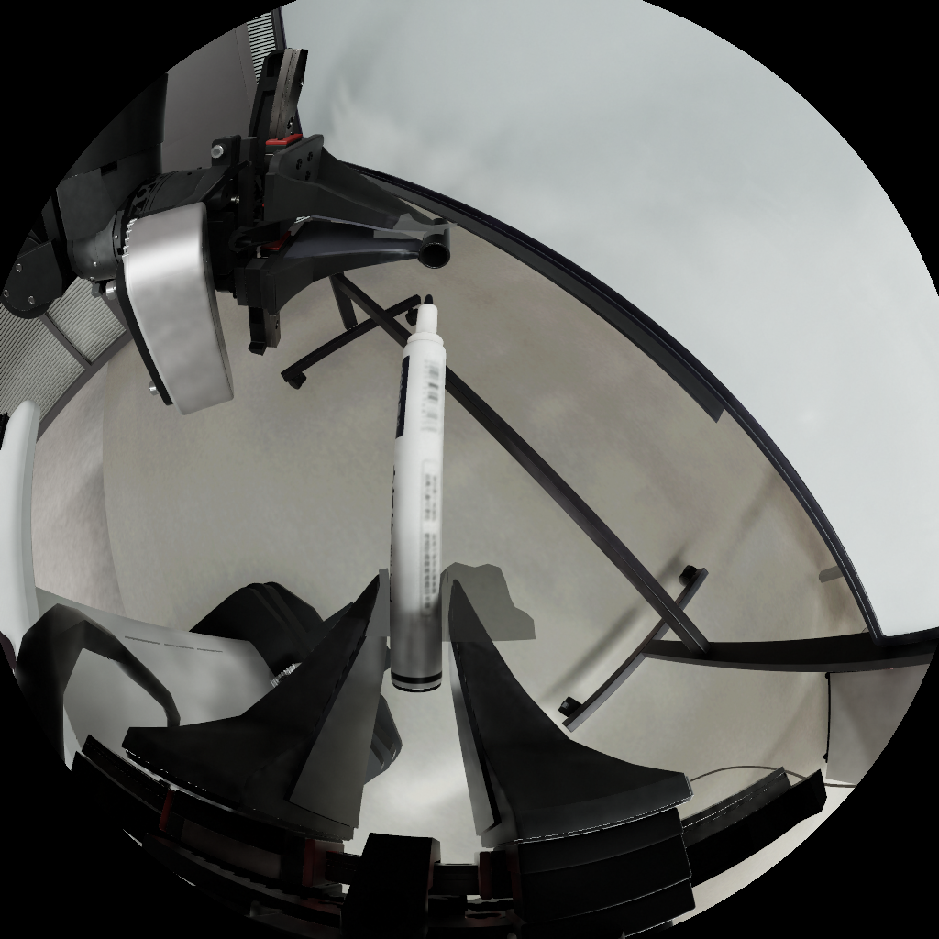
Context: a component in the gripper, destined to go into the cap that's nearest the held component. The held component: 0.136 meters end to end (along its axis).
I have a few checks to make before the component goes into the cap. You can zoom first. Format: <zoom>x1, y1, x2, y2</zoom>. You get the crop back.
<zoom>370, 240, 510, 380</zoom>
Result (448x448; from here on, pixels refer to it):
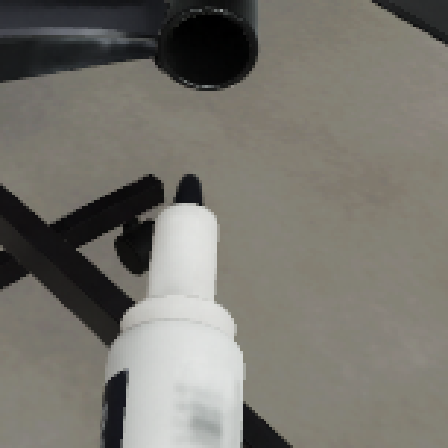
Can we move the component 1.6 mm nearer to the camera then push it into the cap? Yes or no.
No. Tilt the component's rear end 15° nearer to the camera, pivoting on its leading end. Then make that move, and slide it straight in.
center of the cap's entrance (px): (207, 50)
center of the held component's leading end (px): (190, 175)
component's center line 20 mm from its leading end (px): (179, 306)
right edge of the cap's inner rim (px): (248, 55)
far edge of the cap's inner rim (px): (202, 85)
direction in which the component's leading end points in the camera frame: [0.00, -0.98, 0.22]
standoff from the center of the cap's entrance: 31.1 mm
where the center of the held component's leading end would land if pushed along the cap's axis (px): (207, 60)
